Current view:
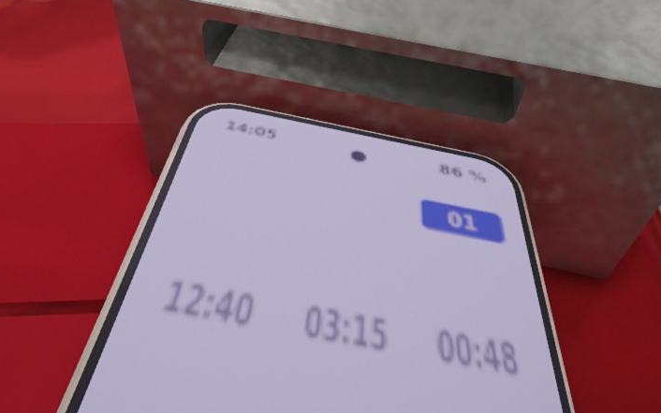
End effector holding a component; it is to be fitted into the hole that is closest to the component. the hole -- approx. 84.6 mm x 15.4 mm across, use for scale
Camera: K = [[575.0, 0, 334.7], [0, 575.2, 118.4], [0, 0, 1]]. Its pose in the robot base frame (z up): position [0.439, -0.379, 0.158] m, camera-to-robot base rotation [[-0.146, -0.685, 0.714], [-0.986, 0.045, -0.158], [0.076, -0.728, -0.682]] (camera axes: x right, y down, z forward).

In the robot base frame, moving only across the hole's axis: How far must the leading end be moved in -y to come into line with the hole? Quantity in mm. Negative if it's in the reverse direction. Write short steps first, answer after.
Move right ≈ -4.8 mm, along [-0.35, -0.93, -0.12]
Move away from the camera ≈ -5.5 mm, along [0.04, 0.11, -0.99]
y: -4.8 × -0.93 + -5.5 × 0.11 = 3.9 mm
So: -3.9
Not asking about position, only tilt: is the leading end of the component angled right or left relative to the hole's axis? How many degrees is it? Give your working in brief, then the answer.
Leading end at [355, 141]
50 mm back along its center line: [340, 328]
If it were straight, that would be at [303, 329]
The difference has a component of 35.5 px right
At about 5.57 px/mm, that's 35.5 / 5.57 = 6.4 mm
Its tail end leans asin(6.4 / 50) = 7° that way, so its leading end points left
So: 7° left
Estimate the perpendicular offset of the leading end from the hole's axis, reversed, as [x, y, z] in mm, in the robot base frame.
[1.5, 3.9, 6.1]
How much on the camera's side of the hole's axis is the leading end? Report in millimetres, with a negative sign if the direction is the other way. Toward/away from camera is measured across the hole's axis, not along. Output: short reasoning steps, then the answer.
Leading end at [355, 141], hole at [356, 71]
Gap along the axis ≈ 19.1 mm
Pushed straight in, it lands at [369, 92]
Its miss has a component of 16.2 px away from the camera
Scale that way ≈ 2.92 px/mm
Offset = 16.2 / 2.92 = 5.5 mm
So: -5.5
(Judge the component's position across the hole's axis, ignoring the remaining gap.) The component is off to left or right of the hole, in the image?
Right
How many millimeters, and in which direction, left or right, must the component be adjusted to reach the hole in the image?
4.8 mm, left
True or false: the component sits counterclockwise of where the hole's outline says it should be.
False.
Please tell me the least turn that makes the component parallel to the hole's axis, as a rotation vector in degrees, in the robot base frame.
[-1, -3, -8]
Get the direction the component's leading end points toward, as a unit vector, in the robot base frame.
[0.97, -0.23, -0.05]
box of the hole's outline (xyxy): [201, 17, 528, 125]
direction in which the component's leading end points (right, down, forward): [0.08, -0.64, 0.77]
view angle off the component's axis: 42°
